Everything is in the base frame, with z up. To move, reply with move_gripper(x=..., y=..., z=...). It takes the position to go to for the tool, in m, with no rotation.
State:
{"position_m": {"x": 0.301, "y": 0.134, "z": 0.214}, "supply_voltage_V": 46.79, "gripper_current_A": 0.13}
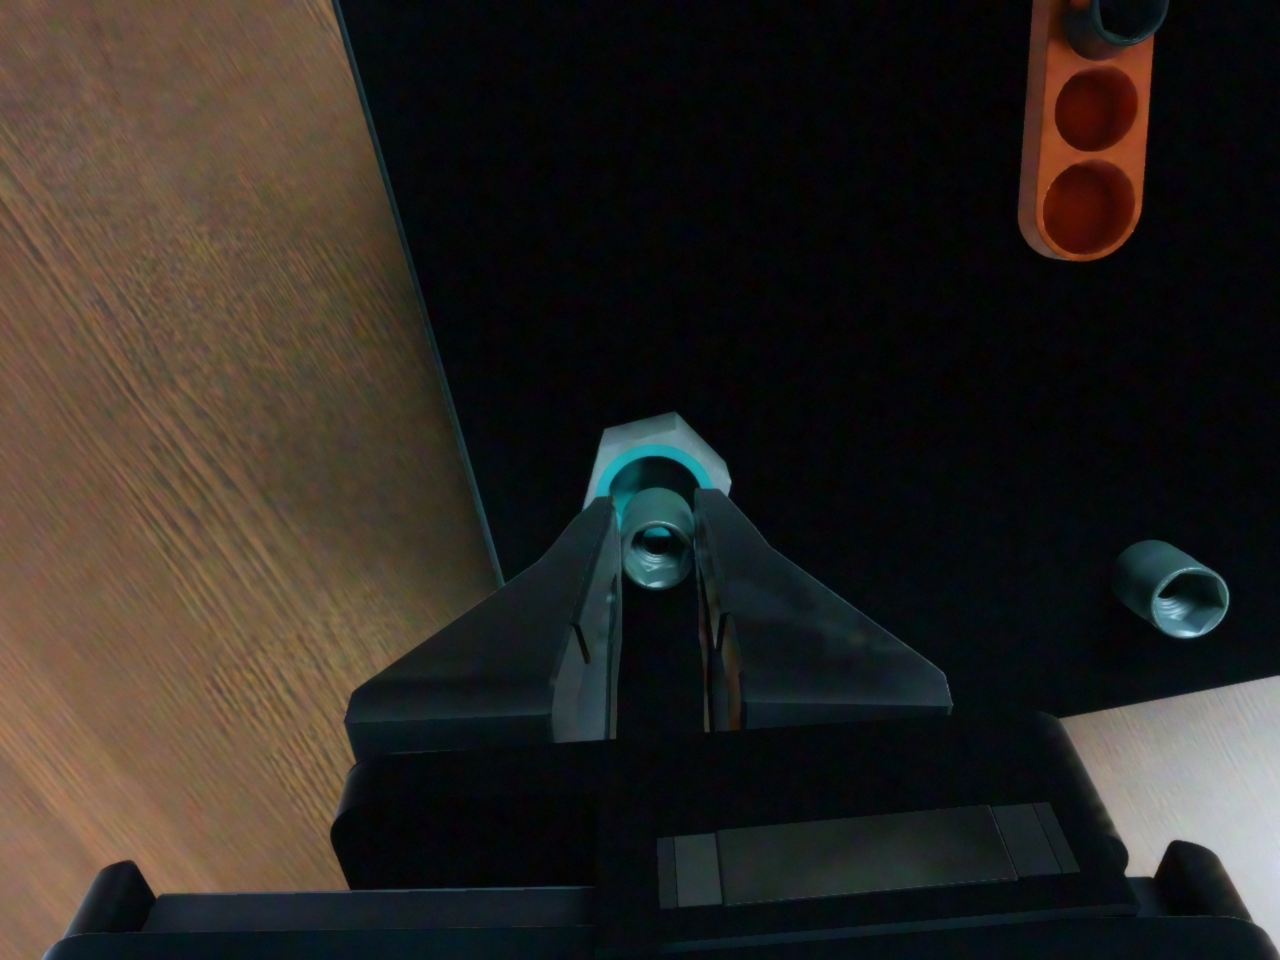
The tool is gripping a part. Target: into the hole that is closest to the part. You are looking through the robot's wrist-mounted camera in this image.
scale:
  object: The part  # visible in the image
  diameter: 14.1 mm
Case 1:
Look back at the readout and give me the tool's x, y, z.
{"x": 0.301, "y": 0.134, "z": 0.214}

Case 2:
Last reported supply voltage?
46.79 V
